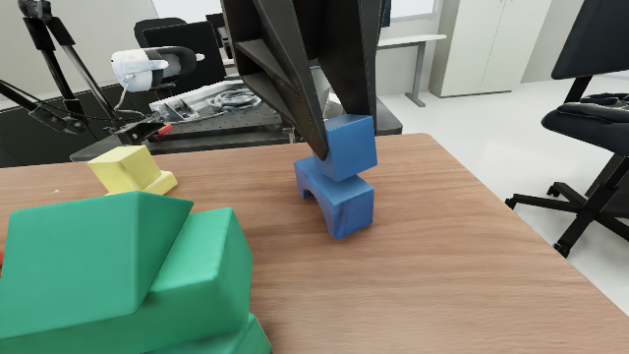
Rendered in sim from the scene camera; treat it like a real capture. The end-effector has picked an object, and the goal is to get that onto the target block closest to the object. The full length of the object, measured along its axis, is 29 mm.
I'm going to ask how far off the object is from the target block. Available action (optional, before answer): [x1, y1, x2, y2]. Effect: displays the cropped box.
[230, 40, 470, 280]
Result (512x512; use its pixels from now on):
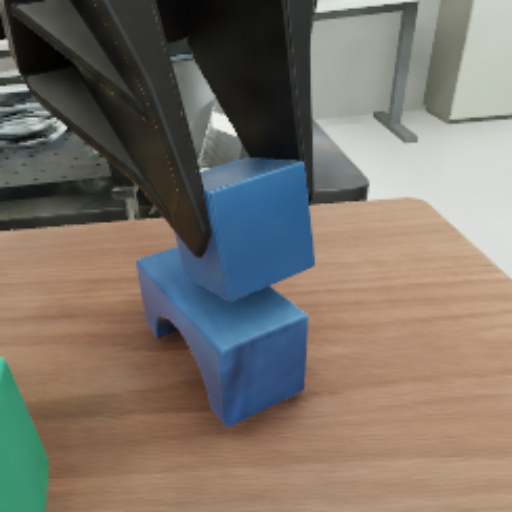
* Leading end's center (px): (246, 271)
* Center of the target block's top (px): (211, 282)
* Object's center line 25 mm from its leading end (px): (232, 188)
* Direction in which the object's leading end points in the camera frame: [0.22, 0.89, 0.40]
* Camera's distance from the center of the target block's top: 14.4 cm
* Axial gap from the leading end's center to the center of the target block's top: 0.64 cm
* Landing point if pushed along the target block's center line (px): (247, 289)
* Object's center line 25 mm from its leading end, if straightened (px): (244, 190)
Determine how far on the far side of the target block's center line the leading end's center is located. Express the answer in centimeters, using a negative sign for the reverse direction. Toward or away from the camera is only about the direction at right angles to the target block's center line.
-0.51
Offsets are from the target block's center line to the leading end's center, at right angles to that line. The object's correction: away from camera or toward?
Away from the camera.
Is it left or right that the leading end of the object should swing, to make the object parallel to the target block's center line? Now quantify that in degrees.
Left, 7°
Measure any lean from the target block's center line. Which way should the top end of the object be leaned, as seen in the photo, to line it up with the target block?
Right
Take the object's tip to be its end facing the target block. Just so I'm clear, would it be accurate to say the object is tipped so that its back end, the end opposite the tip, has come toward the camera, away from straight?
No
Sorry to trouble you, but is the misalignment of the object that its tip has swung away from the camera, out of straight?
No
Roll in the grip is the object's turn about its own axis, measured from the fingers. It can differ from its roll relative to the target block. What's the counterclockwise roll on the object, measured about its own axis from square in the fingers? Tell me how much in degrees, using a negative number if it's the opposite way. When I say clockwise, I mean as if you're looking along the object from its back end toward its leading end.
1
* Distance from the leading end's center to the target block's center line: 1.21 cm
